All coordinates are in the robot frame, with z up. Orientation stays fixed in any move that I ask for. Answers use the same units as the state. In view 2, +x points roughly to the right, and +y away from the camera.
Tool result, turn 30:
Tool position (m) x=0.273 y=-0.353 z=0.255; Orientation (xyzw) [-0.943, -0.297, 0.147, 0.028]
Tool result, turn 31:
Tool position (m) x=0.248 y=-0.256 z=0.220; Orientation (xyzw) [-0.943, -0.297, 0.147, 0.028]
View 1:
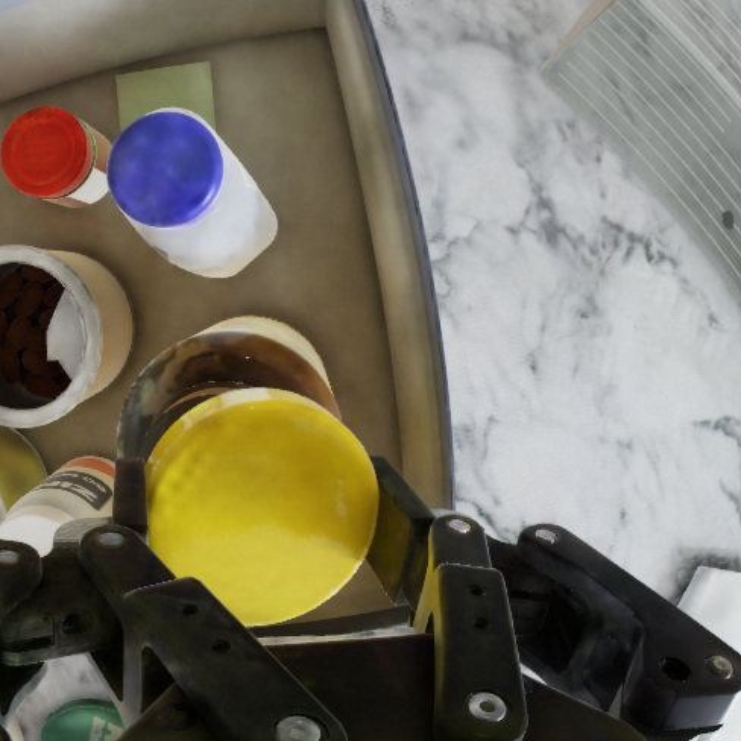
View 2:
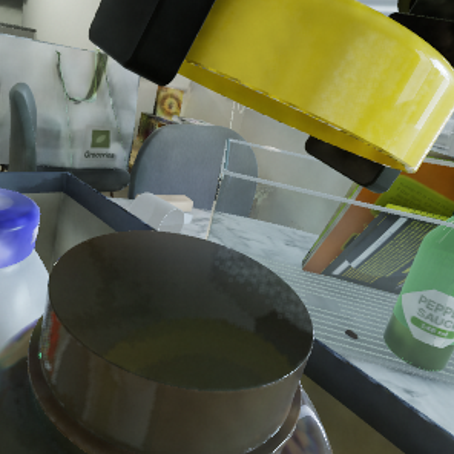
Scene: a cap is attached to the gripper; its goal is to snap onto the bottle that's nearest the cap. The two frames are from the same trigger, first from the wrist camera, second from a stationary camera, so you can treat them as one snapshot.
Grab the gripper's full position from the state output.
x=0.248 y=-0.256 z=0.220
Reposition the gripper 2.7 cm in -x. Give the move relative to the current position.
x=-0.027 y=0.000 z=0.000
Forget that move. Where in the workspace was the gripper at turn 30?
x=0.273 y=-0.353 z=0.255
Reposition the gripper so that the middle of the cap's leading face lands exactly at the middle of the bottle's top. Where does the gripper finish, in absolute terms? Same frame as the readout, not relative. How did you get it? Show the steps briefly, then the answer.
Now at x=0.248 y=-0.256 z=0.220
Move by x=-0.008 y=-0.012 z=-0.035
x: 0.248 - 0.008 = 0.240
y: -0.256 - 0.012 = -0.268
z: 0.220 - 0.035 = 0.185
Answer: x=0.240 y=-0.268 z=0.185
